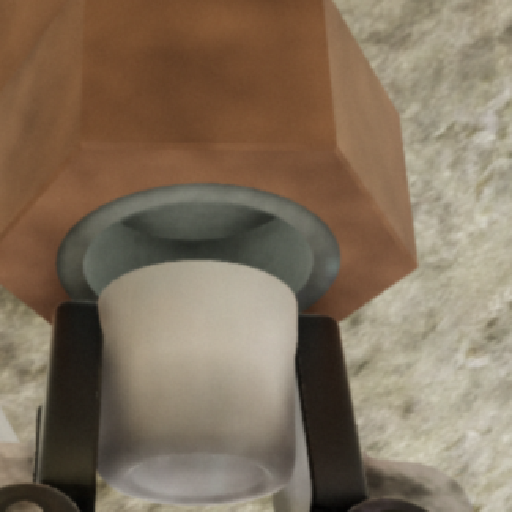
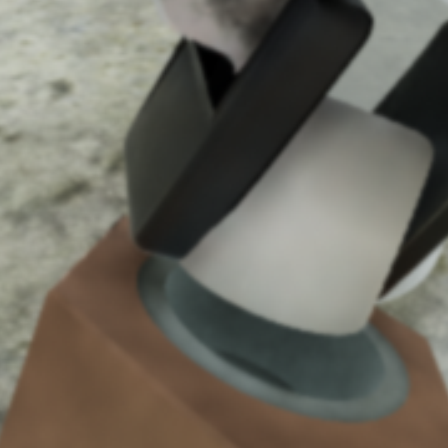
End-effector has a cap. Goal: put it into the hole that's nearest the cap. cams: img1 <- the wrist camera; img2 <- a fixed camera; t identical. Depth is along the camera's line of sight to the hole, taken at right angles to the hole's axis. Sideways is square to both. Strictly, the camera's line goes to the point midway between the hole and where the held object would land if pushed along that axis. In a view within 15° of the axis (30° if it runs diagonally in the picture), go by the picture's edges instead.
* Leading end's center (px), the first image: (196, 306)
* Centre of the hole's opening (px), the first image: (198, 268)
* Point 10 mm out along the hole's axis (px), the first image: (199, 335)
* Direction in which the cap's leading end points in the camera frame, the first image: [0.00, -0.91, 0.41]
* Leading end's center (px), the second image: (270, 283)
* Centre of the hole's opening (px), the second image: (278, 322)
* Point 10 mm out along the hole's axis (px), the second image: (313, 252)
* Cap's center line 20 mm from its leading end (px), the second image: (329, 136)
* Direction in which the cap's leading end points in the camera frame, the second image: [-0.32, 0.93, 0.17]
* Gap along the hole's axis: 0.28 cm
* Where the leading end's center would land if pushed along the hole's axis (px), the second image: (262, 301)
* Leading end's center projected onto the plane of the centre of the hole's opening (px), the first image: (196, 288)
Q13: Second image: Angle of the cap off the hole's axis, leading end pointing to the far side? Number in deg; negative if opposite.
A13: -4.2
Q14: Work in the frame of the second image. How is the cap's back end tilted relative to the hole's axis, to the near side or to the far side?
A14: Far side
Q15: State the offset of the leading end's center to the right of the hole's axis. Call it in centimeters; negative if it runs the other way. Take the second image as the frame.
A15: -0.31
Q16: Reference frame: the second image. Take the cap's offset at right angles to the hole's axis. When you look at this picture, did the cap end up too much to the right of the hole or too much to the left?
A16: left
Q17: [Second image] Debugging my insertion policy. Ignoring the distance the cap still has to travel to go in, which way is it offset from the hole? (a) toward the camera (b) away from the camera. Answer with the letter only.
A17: b
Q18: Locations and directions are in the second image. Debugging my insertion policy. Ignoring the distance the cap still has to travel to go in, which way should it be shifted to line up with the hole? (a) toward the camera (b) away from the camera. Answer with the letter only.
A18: a
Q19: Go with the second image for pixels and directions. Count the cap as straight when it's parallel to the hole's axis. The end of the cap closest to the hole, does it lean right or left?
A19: It leans right.
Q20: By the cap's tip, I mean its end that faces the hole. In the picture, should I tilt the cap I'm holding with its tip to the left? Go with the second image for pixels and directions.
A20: Yes
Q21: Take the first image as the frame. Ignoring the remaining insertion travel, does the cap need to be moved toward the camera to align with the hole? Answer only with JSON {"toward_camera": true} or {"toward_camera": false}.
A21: {"toward_camera": true}
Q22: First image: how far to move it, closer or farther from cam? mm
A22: closer, 4.9 mm
